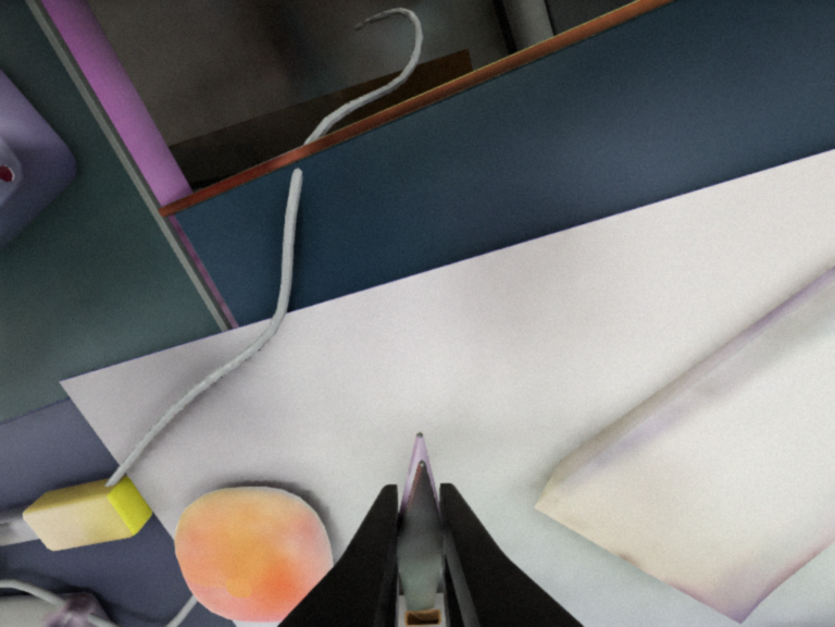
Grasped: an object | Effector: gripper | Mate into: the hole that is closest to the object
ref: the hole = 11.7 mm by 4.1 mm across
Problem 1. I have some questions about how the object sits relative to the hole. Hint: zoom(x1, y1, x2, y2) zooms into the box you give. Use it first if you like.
zoom(330, 507, 450, 627)
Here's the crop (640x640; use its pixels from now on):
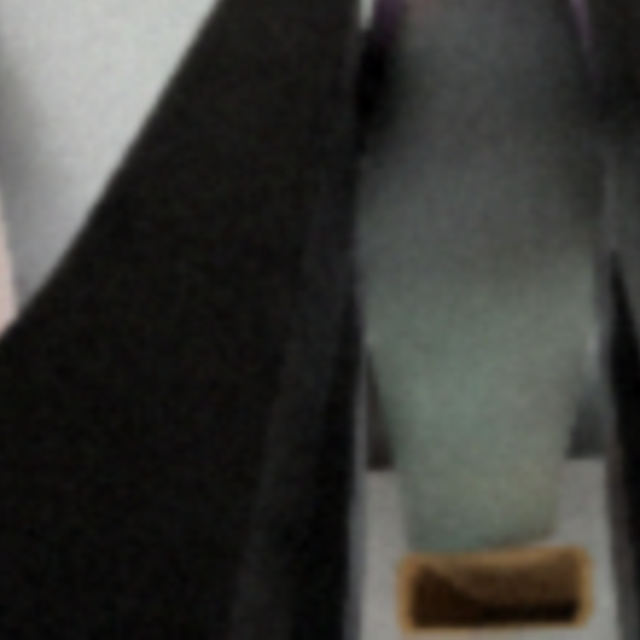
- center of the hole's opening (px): [493, 590]
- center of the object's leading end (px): [480, 533]
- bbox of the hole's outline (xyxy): [409, 550, 580, 631]
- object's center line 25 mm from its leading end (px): [480, 457]
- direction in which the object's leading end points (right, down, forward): [0.00, 0.66, 0.75]
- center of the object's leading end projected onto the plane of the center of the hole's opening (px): [491, 542]
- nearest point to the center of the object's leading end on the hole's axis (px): [482, 582]

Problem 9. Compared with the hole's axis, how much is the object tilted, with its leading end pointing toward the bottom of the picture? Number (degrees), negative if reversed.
-1

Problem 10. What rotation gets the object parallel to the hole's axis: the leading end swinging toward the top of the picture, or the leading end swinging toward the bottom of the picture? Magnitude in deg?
down, 1°

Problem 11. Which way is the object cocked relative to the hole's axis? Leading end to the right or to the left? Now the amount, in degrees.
left, 15°

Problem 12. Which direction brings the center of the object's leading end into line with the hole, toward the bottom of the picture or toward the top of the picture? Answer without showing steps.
down

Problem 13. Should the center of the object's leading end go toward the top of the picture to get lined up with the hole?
no

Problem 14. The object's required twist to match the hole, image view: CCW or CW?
CW
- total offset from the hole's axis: 2.8 mm
